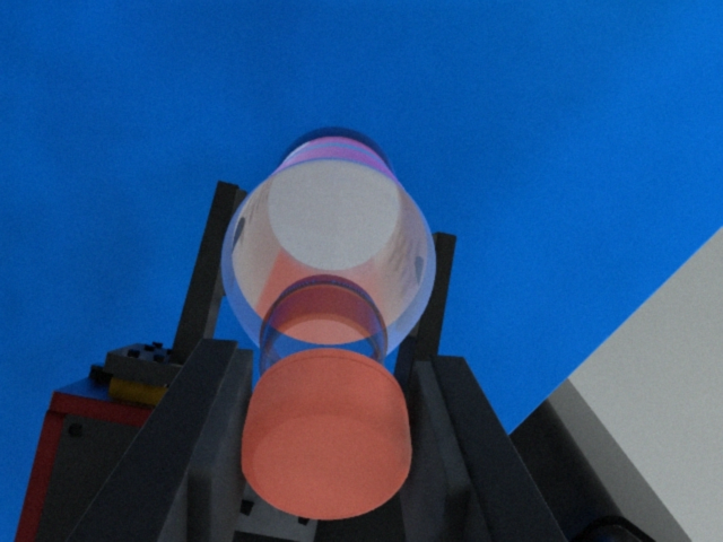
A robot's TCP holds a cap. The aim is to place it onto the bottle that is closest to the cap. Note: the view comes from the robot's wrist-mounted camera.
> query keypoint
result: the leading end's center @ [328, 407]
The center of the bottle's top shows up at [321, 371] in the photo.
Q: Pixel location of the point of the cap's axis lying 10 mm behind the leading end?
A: [326, 446]
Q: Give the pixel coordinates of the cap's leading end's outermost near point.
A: [331, 345]
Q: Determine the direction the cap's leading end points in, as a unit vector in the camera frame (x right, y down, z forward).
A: [-0.01, -0.49, 0.87]
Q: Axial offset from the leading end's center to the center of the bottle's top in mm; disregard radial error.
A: 6 mm
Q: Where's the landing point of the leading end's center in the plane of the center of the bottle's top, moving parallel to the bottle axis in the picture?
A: [329, 391]
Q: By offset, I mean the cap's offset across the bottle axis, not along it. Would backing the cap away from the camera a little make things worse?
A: Yes
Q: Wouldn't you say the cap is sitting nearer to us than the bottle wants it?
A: No
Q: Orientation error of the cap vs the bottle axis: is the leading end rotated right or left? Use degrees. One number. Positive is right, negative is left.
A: +1
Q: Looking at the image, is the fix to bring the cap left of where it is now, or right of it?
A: The fix is to bring it left.
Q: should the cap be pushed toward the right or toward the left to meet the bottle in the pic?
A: toward the left
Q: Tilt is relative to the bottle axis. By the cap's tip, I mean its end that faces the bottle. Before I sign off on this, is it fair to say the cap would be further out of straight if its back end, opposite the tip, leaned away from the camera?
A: Yes
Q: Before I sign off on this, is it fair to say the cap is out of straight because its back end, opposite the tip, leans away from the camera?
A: Yes
